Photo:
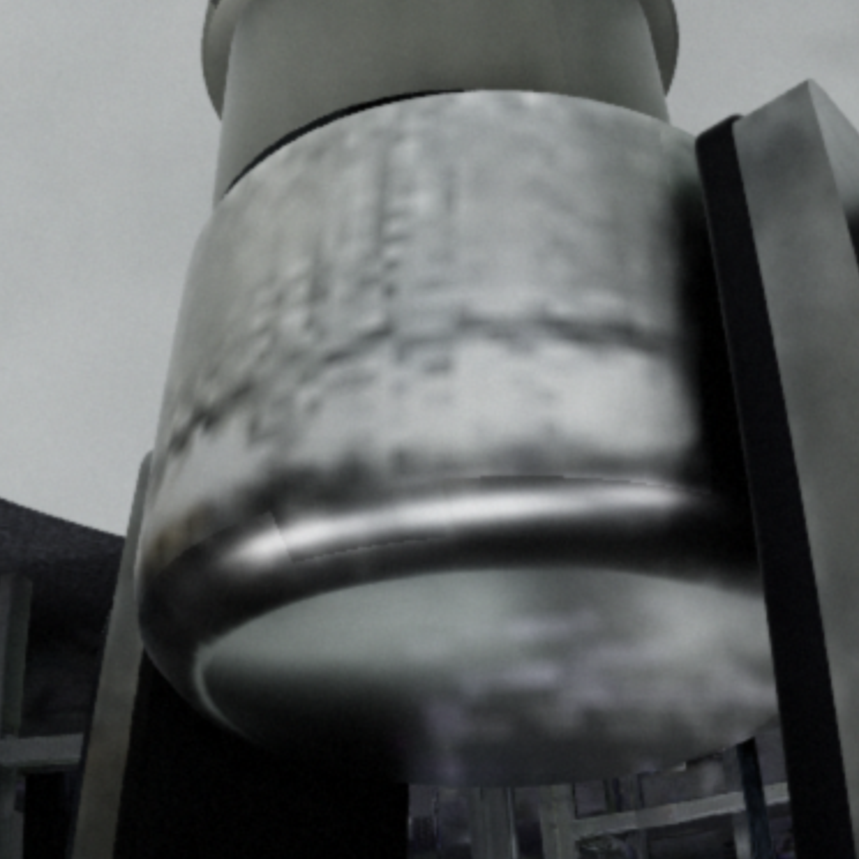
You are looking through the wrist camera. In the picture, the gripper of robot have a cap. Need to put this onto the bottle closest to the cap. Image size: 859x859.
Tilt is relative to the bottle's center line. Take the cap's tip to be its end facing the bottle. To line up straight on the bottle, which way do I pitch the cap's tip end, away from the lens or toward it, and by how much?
Toward the lens, 4.4°
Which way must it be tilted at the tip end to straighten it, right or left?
left
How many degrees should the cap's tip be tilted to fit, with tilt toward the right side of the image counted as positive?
-3.0°
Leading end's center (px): [494, 311]
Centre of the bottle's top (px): [452, 265]
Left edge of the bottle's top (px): [211, 283]
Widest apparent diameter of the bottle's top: 489 px
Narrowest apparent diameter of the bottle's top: 304 px
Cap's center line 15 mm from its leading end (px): [499, 515]
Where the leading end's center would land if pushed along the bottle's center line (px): [490, 265]
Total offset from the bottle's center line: 2.6 mm
